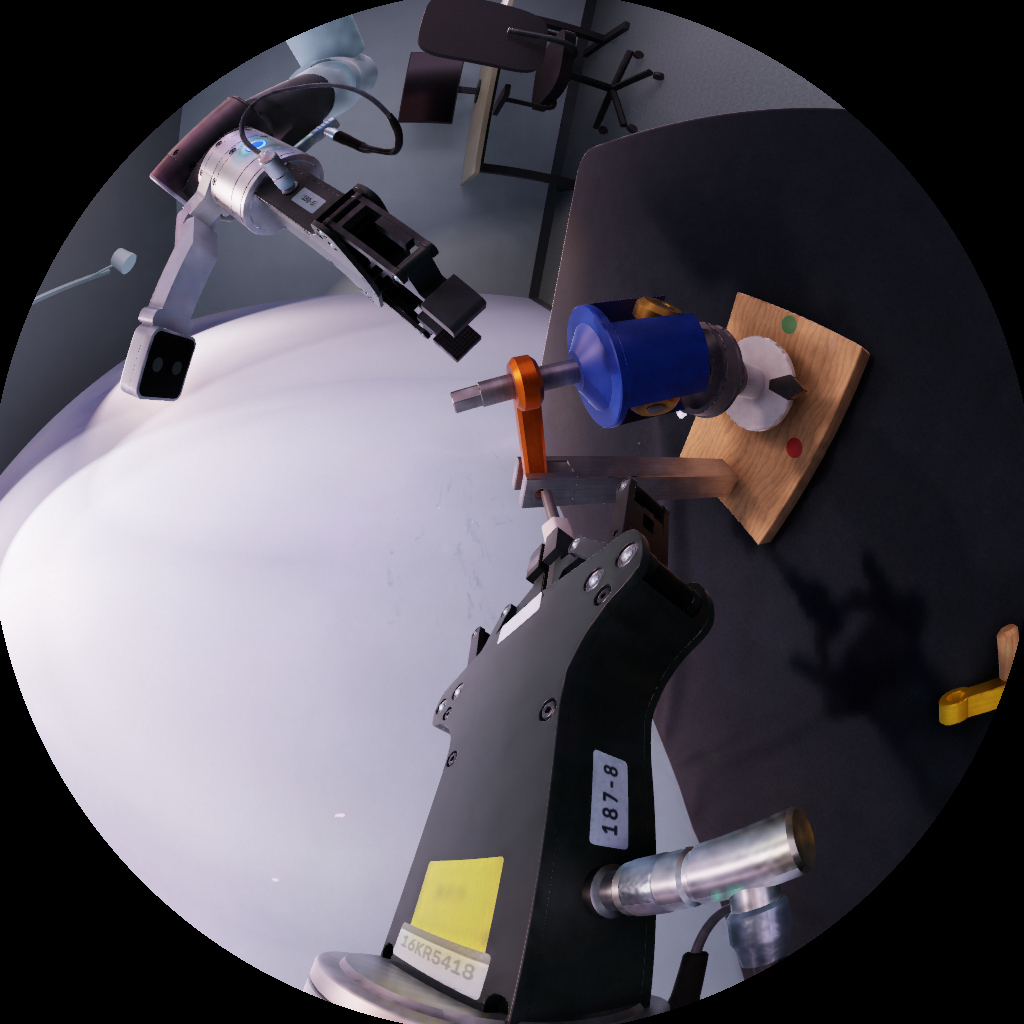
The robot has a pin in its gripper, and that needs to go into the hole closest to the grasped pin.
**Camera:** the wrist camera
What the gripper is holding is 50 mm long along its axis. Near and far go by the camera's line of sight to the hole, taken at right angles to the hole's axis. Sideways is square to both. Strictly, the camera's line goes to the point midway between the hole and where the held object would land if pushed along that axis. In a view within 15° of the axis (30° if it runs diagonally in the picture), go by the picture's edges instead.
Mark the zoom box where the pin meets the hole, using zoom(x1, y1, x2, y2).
zoom(490, 440, 590, 540)
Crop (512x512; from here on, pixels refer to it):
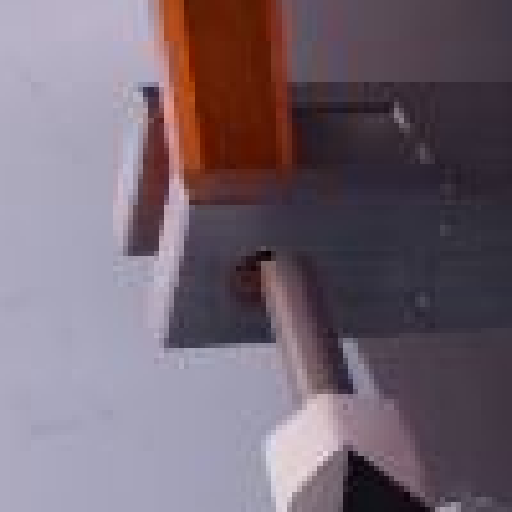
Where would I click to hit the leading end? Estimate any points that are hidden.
[288, 271]
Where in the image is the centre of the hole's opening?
[263, 274]
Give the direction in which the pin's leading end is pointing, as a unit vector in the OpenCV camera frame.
[-0.09, -0.60, 0.79]
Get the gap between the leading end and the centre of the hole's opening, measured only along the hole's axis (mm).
4.2
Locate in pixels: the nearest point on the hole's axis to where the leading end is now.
[275, 300]
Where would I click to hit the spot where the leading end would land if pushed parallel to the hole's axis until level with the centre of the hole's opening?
[275, 246]
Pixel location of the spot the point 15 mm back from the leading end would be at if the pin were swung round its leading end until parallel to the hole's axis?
[334, 368]
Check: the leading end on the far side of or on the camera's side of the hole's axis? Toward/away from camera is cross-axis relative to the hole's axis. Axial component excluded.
Camera's side
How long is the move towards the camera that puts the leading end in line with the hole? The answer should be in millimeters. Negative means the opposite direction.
-2.9
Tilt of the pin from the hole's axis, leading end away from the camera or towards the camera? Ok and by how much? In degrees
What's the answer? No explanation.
8 deg away
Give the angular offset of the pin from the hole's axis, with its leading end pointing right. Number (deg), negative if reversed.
6
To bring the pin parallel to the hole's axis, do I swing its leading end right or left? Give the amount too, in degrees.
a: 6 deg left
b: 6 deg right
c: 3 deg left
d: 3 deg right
a
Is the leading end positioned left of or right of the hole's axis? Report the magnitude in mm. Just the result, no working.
2.5 mm right
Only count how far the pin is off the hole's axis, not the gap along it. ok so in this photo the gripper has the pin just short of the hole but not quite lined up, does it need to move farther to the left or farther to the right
farther to the left
